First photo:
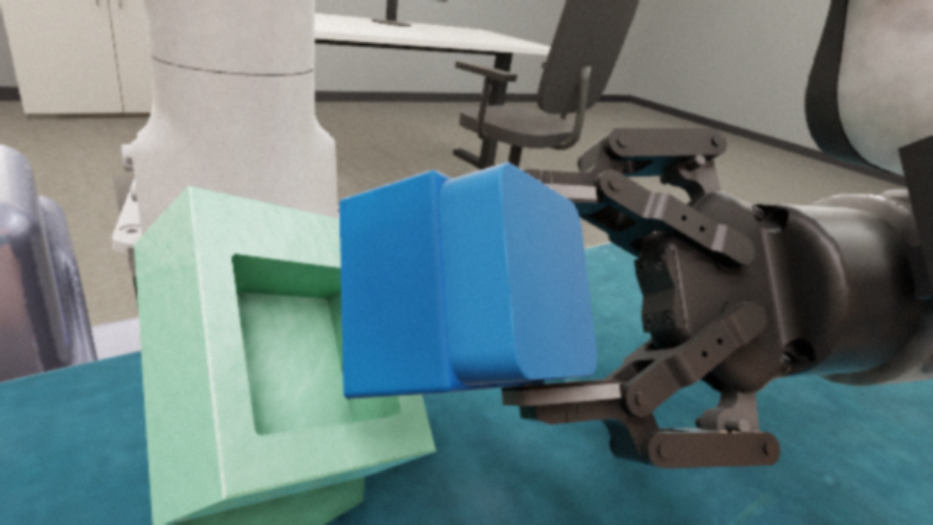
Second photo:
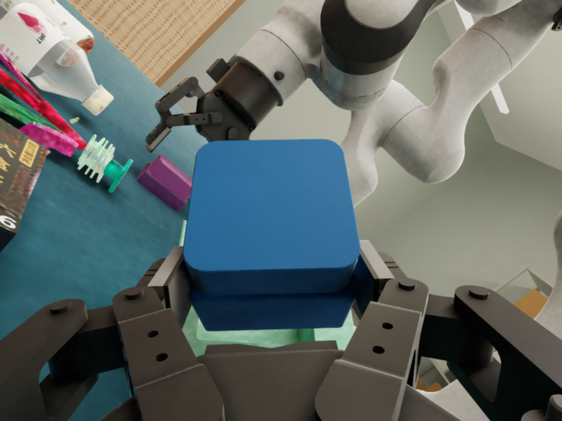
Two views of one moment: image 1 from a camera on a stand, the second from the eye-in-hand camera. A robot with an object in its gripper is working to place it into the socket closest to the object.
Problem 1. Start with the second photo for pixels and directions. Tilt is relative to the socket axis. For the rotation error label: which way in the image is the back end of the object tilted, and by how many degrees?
Left, 11°
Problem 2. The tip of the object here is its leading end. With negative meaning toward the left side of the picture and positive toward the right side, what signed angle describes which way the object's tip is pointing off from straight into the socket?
+11°
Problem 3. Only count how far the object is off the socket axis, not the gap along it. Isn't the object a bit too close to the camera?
Yes
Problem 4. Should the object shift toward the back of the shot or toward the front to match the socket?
Toward the back
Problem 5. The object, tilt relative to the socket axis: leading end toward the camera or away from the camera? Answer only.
away
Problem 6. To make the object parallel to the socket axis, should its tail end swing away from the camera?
yes
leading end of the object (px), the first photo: (404, 302)
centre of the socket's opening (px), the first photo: (322, 339)
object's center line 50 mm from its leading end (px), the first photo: (526, 281)
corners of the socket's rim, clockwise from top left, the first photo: (230, 253), (369, 271), (402, 415), (255, 436)
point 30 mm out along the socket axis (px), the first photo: (370, 310)
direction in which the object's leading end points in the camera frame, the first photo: [-0.84, 0.17, 0.51]
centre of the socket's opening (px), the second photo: (258, 288)
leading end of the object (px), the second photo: (273, 266)
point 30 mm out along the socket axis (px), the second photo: (269, 262)
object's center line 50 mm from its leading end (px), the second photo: (271, 211)
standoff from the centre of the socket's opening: 3.93 cm
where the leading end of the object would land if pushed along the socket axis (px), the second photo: (257, 301)
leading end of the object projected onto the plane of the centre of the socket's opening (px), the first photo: (339, 340)
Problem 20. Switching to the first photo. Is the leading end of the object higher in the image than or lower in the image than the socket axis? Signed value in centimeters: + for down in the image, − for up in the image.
+0.39
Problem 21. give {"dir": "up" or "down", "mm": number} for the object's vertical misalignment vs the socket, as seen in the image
{"dir": "down", "mm": 3.9}
